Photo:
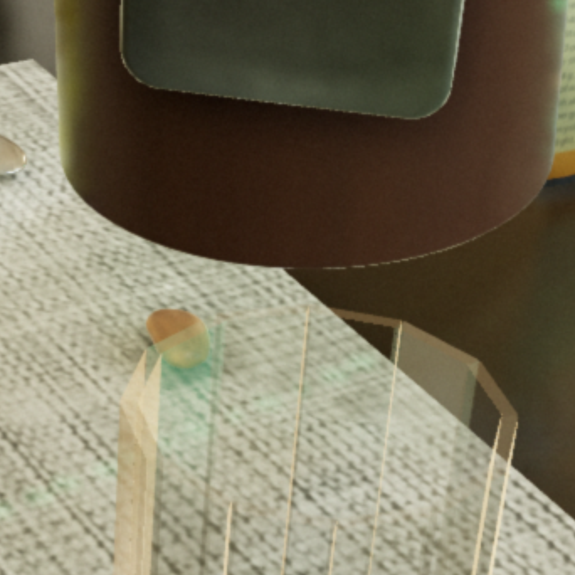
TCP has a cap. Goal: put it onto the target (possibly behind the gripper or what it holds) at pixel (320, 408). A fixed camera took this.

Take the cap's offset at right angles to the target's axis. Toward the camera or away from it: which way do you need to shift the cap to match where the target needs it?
Toward
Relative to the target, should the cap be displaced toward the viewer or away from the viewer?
Toward the viewer
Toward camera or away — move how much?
4.3 mm toward the camera.
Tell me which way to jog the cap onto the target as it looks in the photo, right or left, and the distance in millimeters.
Right, 3.1 millimeters
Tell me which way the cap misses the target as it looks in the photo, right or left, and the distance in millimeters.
Left, 3.1 millimeters
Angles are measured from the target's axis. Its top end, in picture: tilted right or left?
left
